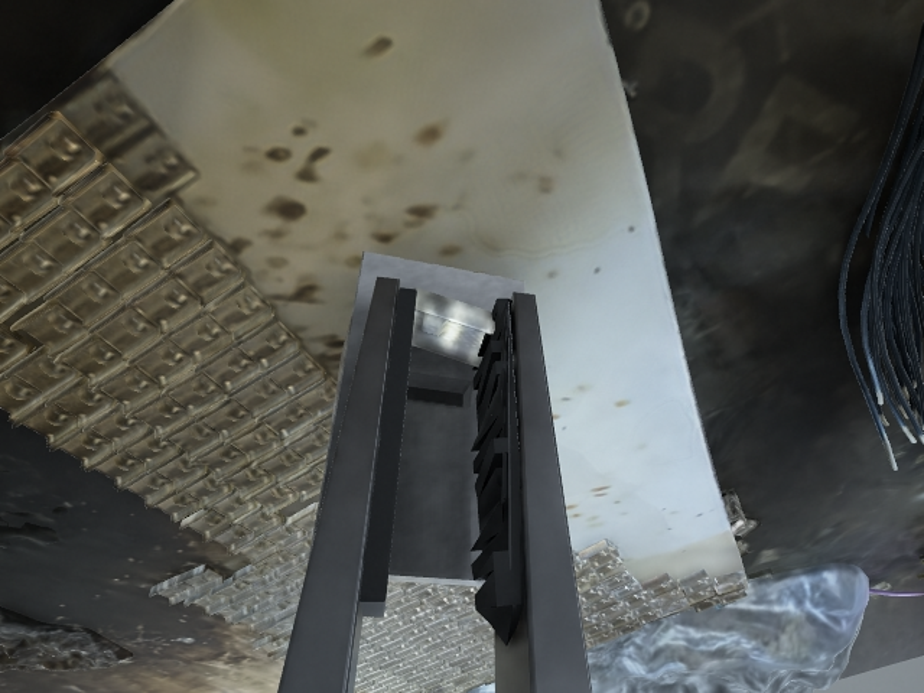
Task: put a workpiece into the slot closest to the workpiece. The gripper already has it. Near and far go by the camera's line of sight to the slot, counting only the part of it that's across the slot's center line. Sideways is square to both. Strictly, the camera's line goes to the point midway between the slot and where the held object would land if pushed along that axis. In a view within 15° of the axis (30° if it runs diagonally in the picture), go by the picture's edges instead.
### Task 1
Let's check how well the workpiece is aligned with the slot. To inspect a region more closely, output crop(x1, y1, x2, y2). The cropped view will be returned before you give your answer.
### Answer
crop(320, 230, 500, 410)
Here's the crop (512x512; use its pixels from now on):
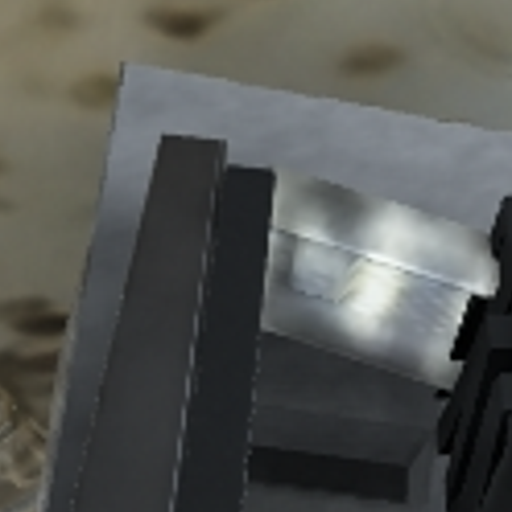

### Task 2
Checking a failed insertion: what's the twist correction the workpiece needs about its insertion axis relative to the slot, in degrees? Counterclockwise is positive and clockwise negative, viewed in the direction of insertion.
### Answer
15°

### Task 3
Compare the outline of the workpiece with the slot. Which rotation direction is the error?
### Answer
Clockwise

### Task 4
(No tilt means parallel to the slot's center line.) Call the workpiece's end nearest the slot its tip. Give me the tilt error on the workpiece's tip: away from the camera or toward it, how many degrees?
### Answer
Toward the camera, 3°

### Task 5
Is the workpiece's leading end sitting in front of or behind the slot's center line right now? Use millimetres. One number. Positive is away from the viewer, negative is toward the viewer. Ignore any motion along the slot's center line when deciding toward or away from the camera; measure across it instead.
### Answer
4.1

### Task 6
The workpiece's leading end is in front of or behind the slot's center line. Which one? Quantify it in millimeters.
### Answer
behind, 4.1 mm

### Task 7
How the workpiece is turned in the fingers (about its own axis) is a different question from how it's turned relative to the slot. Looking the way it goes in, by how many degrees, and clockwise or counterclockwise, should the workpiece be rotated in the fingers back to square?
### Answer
It should be rotated 15° counterclockwise back to square.

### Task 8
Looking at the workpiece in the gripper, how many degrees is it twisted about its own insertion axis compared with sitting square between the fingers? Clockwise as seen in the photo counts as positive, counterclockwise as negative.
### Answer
15°

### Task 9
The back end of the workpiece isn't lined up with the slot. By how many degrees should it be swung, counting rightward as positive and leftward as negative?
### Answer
+7°

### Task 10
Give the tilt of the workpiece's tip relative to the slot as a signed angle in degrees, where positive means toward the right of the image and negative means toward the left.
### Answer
+7°
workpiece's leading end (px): (356, 336)
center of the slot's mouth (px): (316, 451)
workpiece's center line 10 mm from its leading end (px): (374, 250)
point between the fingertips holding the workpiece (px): (370, 268)
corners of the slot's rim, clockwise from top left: (201, 395), (433, 428), (430, 507), (191, 476)
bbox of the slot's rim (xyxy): [191, 395, 433, 507]
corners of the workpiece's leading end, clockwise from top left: (258, 275), (475, 346), (458, 400), (235, 326)
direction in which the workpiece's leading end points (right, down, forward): [-0.14, 0.54, 0.83]
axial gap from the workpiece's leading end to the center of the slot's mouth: 10.9 mm
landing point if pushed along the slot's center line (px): (325, 401)
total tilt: 8°
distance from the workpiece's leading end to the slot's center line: 4.2 mm
